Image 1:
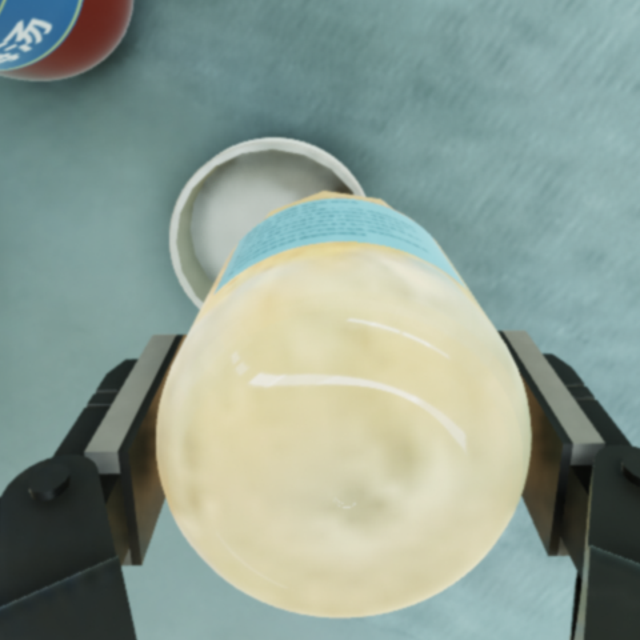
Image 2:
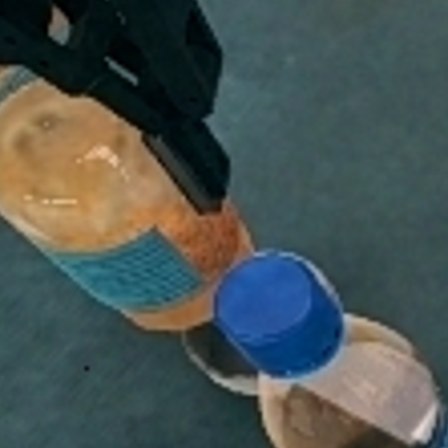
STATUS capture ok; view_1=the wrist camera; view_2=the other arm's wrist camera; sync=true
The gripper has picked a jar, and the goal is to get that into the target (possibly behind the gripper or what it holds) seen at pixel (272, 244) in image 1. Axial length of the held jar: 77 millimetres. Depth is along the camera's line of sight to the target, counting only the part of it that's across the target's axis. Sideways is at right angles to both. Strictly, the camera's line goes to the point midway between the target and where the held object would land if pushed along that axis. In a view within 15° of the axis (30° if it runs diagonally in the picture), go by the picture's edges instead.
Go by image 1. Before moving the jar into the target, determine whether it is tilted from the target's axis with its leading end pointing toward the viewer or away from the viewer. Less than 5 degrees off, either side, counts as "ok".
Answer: ok

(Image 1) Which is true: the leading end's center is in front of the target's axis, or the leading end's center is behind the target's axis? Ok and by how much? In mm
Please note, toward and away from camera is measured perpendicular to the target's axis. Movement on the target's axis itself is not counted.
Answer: Behind, 5.2 mm

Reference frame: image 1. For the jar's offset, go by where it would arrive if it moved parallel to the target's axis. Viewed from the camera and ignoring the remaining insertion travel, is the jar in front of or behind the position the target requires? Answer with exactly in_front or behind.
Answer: behind

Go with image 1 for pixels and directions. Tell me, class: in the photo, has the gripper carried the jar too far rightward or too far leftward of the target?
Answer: It has carried it too far rightward.

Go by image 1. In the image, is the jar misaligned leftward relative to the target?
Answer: No

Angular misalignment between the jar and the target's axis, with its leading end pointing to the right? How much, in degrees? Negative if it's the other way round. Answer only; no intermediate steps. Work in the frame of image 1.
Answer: 0

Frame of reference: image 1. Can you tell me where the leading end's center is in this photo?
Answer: (335, 294)

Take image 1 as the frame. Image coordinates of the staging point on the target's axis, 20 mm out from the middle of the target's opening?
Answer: (266, 264)

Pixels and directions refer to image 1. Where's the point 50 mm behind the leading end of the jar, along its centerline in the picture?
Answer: (341, 393)

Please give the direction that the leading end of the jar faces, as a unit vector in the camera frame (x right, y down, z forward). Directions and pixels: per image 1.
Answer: [-0.02, -0.21, 0.98]

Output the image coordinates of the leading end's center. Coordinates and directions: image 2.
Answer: (183, 268)

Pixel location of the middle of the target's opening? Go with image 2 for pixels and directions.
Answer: (257, 314)

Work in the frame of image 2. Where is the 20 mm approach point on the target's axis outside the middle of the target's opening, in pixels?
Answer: (234, 287)

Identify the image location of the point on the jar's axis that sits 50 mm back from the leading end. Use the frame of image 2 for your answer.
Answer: (104, 184)

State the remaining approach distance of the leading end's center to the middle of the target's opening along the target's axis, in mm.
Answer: 24.4 mm

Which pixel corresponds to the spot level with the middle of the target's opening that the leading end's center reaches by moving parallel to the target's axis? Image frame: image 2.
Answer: (214, 301)

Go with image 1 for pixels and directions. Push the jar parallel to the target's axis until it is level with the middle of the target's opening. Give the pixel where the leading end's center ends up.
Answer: (334, 266)
